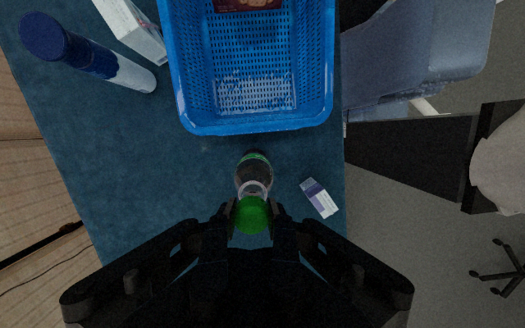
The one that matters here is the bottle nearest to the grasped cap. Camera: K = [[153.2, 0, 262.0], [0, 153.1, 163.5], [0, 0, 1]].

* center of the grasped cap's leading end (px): (251, 209)
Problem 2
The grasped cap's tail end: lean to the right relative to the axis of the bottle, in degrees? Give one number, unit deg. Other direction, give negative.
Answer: 1
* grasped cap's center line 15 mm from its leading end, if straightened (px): (251, 218)
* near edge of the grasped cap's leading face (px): (252, 195)
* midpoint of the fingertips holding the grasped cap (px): (252, 209)
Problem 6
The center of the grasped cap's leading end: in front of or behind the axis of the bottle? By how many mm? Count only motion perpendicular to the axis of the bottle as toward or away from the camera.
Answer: behind, 2.4 mm
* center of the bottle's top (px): (252, 201)
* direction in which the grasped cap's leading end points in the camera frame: [-0.05, -0.30, 0.95]
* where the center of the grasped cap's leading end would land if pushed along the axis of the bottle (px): (252, 203)
